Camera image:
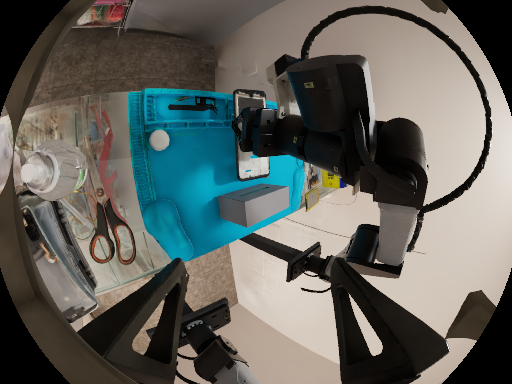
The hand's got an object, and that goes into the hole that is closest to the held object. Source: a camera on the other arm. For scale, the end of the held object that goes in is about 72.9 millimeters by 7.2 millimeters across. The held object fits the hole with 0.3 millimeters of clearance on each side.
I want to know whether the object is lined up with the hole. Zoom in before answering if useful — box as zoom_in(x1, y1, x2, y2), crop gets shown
zoom_in(160, 80, 320, 240)
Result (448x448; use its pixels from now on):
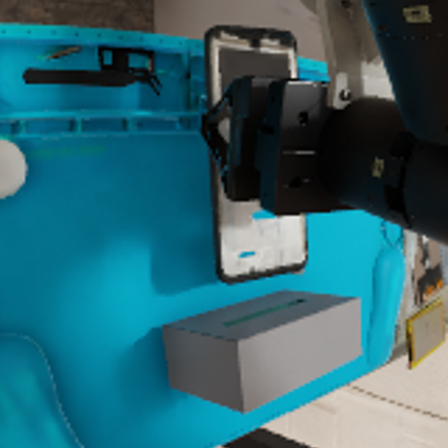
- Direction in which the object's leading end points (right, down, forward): [0.07, 0.97, 0.25]

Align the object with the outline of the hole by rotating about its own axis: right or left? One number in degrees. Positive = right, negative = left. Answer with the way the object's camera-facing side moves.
9.8

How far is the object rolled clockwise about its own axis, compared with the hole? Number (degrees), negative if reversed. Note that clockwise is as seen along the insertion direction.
9.8
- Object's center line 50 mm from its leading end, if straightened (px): (259, 202)

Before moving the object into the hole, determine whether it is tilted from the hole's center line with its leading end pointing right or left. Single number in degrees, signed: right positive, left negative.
-0.3
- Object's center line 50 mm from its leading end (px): (259, 202)
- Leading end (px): (265, 277)
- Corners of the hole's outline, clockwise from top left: (224, 323), (297, 299), (305, 301), (232, 324)
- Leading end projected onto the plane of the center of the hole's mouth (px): (267, 313)

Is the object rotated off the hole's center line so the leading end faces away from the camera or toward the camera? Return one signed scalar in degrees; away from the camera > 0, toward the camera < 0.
0.6
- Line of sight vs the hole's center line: 76.5 degrees
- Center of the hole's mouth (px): (267, 311)
